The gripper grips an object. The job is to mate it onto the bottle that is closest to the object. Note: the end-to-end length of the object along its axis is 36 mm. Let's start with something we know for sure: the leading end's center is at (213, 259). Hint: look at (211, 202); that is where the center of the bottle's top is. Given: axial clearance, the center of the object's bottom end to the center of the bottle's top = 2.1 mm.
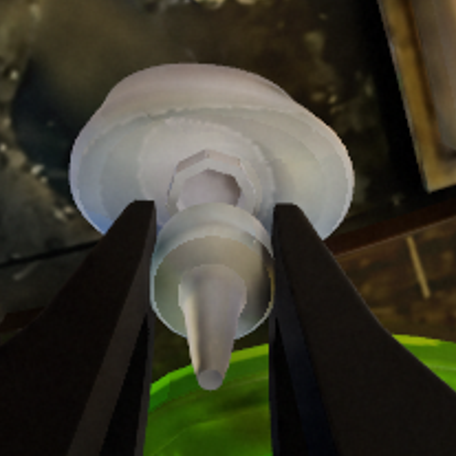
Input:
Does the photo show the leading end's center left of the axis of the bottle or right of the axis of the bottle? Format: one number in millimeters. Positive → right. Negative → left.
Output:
0.2
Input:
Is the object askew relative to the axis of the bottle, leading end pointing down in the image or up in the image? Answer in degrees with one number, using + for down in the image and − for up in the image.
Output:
-3
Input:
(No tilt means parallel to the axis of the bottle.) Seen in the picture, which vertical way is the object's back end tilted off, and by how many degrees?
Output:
Down, 3°
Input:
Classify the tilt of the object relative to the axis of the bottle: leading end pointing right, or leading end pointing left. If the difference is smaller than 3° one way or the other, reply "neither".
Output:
neither
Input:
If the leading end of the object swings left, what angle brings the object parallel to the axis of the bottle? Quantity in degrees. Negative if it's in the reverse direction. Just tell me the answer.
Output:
2
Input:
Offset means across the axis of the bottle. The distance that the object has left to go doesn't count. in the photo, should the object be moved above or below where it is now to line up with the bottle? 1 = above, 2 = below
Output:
1
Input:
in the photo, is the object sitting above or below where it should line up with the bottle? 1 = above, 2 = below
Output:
2
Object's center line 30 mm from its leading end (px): (210, 356)
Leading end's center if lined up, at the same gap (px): (211, 205)
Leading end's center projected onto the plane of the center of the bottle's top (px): (212, 255)
